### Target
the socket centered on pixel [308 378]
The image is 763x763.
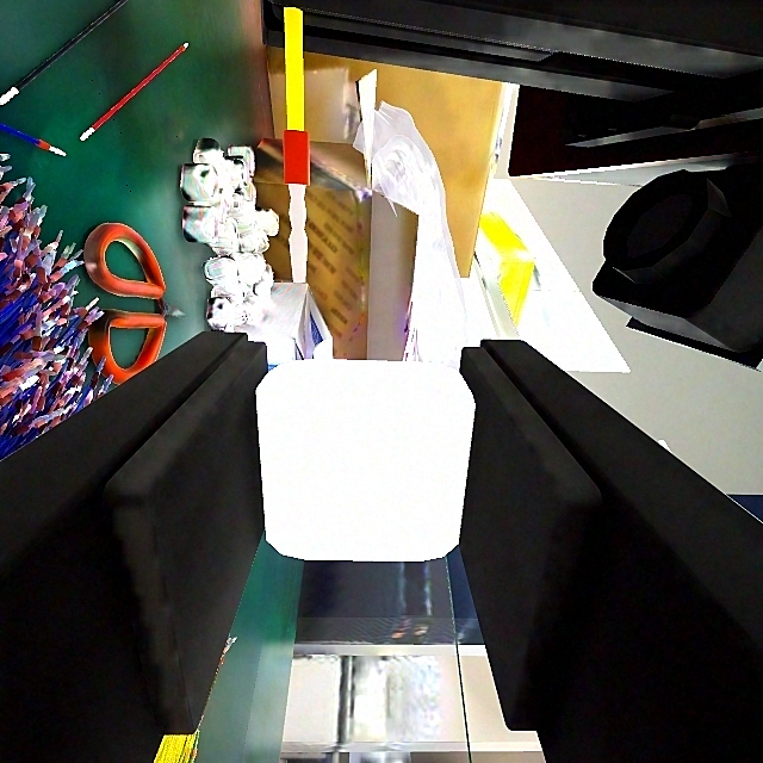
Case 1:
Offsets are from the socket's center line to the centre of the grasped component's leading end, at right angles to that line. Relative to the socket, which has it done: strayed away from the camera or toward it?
away

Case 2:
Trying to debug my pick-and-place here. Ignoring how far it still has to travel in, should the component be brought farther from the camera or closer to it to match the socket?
Closer

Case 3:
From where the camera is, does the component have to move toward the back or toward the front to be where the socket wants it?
front

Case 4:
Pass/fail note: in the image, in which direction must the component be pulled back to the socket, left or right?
Right

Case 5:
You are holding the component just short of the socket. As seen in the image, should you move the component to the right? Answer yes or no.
Yes

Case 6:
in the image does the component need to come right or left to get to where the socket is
right
